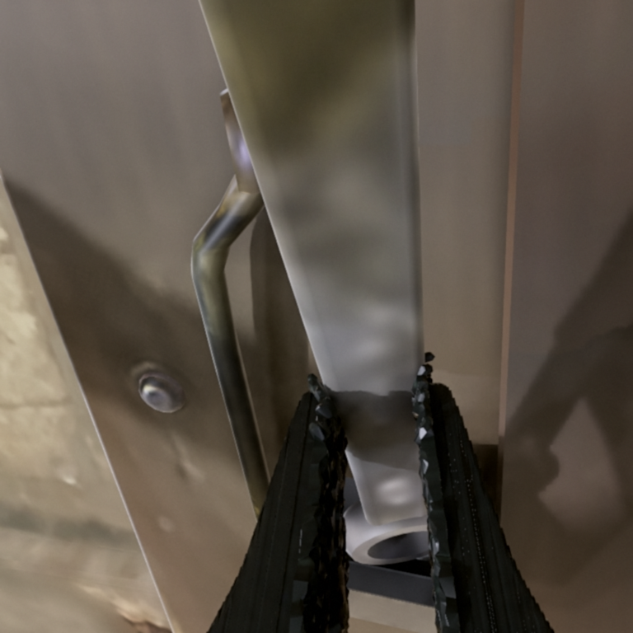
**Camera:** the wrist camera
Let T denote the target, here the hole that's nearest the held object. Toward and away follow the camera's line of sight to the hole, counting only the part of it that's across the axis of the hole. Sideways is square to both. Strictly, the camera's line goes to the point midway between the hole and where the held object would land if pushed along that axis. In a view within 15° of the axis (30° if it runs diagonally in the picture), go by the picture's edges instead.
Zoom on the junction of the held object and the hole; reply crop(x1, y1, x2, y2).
crop(260, 333, 560, 633)
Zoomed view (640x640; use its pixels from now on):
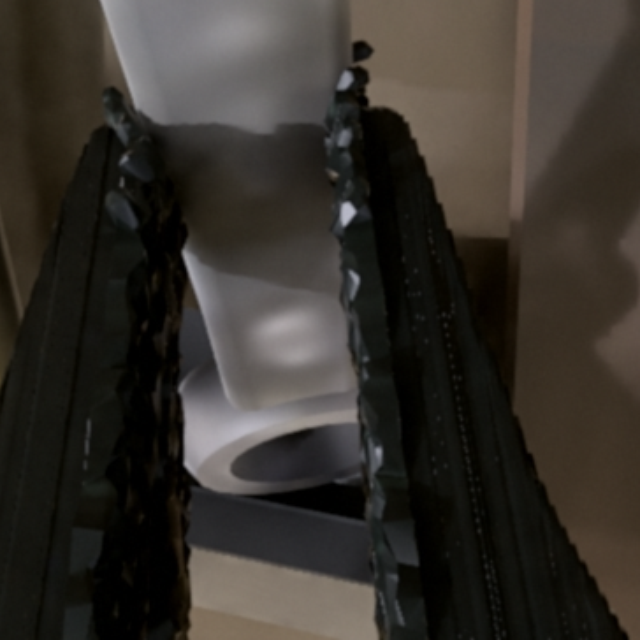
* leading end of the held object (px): (307, 448)
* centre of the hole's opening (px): (267, 456)
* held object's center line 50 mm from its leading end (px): (274, 277)
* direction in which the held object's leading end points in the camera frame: [0.15, 0.55, 0.82]
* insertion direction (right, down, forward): [0.21, 0.52, 0.83]
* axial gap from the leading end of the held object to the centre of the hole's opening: 1.8 mm
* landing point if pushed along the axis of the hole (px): (309, 453)
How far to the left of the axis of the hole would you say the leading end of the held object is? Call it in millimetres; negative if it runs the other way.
-4.5
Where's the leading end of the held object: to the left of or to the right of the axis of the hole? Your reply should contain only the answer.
right
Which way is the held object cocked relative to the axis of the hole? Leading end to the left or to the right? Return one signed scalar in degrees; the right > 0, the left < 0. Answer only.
-3
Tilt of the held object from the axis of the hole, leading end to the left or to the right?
left
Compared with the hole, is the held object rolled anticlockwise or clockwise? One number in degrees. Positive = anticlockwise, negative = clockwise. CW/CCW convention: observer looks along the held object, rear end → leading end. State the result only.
24
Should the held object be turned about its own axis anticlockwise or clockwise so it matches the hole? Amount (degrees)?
clockwise, 24°
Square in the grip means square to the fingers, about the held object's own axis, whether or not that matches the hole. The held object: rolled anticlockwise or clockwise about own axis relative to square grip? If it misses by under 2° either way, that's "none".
anticlockwise
